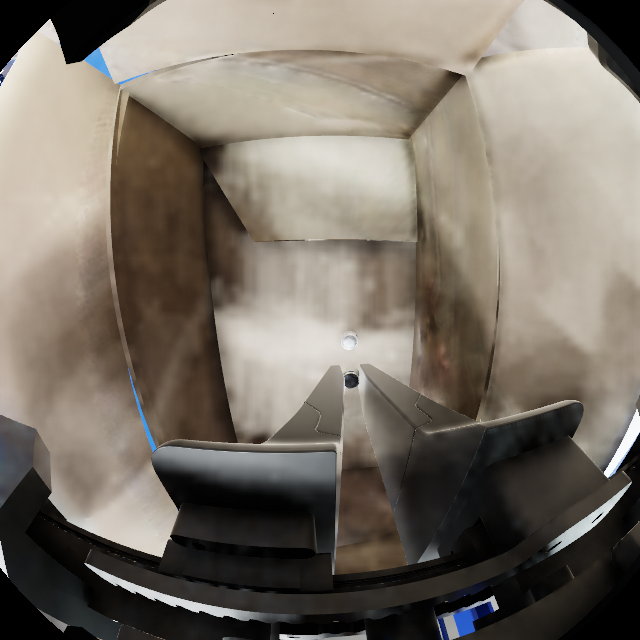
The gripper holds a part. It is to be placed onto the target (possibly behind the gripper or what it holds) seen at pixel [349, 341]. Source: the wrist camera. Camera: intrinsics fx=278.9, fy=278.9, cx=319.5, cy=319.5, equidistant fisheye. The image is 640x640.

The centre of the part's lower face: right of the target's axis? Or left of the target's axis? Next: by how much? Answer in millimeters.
4.2 mm left
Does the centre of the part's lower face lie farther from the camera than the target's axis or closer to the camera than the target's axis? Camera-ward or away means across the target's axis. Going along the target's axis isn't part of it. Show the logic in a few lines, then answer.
Leading end at (349, 375), target at (349, 341)
Gap along the axis ≈ 24.6 mm
Pushed straight on, it lands at (343, 353)
Its miss has a component of 9.2 px farther from the camera
Scale that way ≈ 1.95 px/mm
Offset = 9.2 / 1.95 = 4.7 mm
=> Farther
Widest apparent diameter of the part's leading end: 22 px
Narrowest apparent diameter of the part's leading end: 19 px
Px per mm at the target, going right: 2.1
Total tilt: 4 degrees
